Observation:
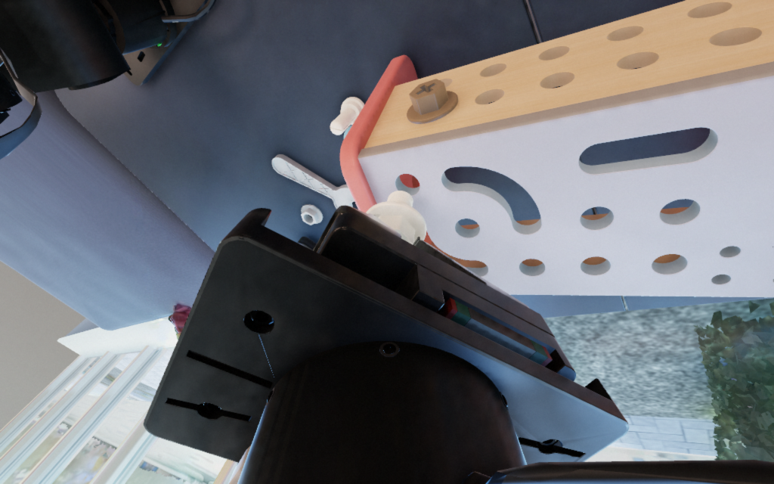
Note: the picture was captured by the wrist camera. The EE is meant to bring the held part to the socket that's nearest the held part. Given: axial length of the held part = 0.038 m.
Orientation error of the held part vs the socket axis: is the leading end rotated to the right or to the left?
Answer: Left

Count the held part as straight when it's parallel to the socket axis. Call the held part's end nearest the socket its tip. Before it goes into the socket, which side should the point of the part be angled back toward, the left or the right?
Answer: It should be angled back toward the right.

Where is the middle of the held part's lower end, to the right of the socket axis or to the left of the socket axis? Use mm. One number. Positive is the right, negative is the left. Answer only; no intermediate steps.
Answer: 0.4

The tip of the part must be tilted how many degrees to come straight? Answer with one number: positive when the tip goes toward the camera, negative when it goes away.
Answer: +3°

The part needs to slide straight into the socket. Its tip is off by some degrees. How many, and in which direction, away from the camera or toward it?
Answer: 3 degrees, away from the camera.

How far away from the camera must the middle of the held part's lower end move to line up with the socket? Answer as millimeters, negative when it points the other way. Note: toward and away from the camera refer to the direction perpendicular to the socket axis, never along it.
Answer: 3.0

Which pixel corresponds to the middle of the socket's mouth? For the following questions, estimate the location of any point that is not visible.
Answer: (407, 185)

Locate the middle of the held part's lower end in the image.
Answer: (401, 198)

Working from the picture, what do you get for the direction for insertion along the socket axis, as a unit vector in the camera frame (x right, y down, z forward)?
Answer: [0.30, -0.65, 0.69]

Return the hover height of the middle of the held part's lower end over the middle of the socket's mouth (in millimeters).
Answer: 18.3 mm

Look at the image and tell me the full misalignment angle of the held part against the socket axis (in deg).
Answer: 8°

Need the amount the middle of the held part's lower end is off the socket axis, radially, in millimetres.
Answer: 3.0 mm
